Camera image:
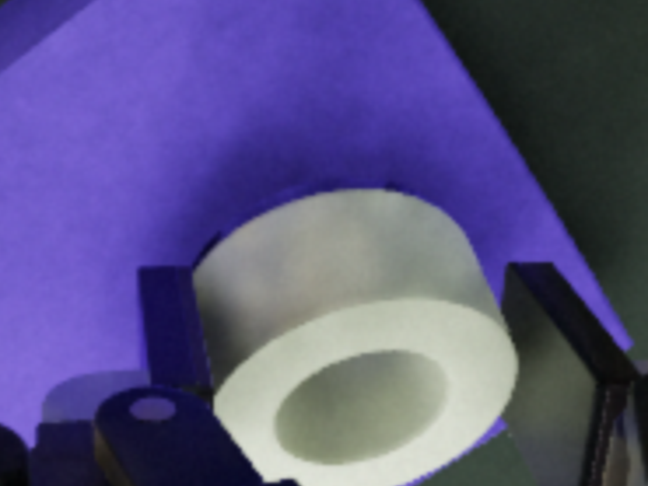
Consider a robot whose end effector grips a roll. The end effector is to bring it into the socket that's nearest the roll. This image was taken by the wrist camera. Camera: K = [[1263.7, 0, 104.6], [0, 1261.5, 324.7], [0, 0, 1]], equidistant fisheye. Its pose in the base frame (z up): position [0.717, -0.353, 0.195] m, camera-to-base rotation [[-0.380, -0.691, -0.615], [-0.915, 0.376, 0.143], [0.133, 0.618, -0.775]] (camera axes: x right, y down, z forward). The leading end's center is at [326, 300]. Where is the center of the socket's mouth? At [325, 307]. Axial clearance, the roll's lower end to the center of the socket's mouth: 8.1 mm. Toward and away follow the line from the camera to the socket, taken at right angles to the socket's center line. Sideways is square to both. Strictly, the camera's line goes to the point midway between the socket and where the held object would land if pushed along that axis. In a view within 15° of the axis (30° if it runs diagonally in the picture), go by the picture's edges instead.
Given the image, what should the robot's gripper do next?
Tilt the roll's rear end 4° right and 9° towards the camera, pivoting on its leading end. Move the roll 8 mm away from the camera. Then slide it straight in.

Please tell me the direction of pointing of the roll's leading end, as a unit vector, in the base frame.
[0.17, -0.06, -0.98]

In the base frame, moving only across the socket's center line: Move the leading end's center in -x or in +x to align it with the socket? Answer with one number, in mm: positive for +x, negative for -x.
-8

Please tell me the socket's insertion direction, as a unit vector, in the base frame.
[0.00, 0.00, -1.00]
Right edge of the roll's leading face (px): [471, 245]
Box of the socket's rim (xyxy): [175, 176, 469, 420]
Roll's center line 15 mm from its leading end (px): [354, 382]
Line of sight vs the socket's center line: 42°
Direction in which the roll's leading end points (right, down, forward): [-0.14, -0.74, 0.65]
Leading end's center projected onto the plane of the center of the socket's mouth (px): [311, 267]
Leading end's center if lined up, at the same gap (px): [340, 341]
